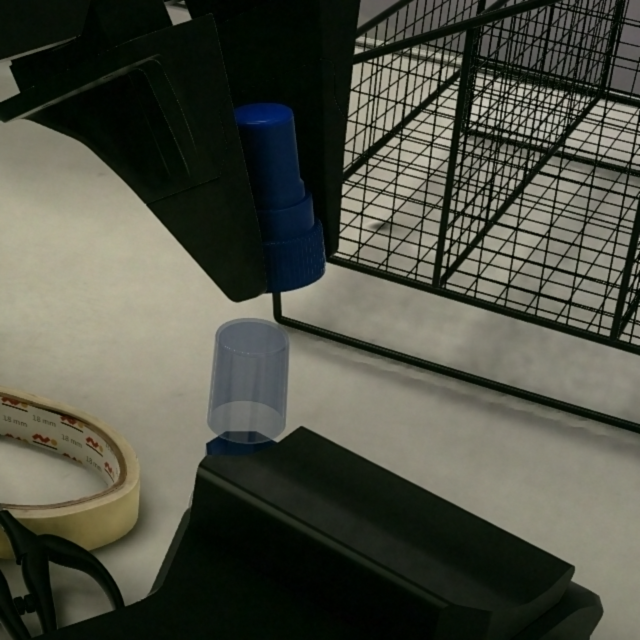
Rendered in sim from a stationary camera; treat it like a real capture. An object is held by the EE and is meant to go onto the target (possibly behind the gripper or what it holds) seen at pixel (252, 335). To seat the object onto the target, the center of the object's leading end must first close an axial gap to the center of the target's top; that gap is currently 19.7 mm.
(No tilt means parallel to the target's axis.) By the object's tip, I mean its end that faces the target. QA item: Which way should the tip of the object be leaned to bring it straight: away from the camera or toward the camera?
The tip should be leaned 6° away from the camera.

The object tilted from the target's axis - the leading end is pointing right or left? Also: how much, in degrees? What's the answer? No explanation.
right, 9°

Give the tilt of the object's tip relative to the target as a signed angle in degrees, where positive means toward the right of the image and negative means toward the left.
+9°

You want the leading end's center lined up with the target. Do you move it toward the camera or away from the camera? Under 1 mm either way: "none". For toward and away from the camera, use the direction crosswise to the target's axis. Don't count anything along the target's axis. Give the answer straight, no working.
none

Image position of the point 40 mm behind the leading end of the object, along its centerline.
[260, 131]

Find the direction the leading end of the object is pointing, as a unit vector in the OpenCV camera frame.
[0.07, 0.91, 0.41]

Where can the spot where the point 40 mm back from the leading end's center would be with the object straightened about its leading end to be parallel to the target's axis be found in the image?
[284, 136]

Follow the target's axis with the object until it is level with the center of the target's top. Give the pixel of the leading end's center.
[268, 337]

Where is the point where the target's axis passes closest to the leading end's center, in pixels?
[257, 272]
